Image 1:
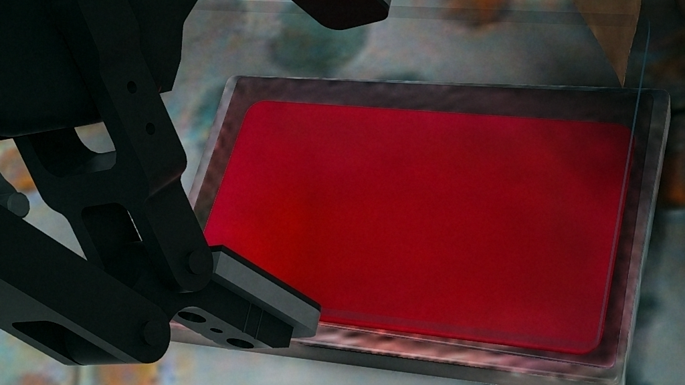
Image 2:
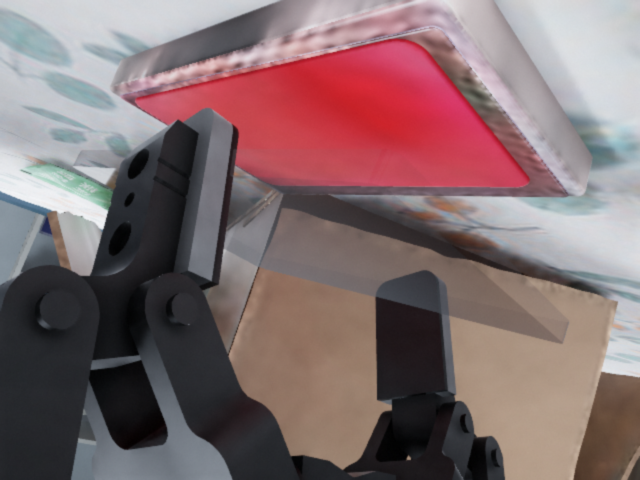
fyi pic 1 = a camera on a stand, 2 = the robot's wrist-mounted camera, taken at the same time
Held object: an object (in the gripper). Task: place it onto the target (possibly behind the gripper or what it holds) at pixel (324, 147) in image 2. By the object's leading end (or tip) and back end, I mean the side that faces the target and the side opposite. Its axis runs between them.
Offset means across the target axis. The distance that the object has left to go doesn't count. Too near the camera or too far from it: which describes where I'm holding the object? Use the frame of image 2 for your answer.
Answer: Too near the camera.
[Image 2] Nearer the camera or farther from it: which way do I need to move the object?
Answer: Farther from it.
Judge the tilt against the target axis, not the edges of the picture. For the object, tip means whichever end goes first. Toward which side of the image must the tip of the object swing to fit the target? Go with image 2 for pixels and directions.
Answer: Left
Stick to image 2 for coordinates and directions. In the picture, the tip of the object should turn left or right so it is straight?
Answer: left
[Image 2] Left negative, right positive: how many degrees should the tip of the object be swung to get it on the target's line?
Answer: -5°
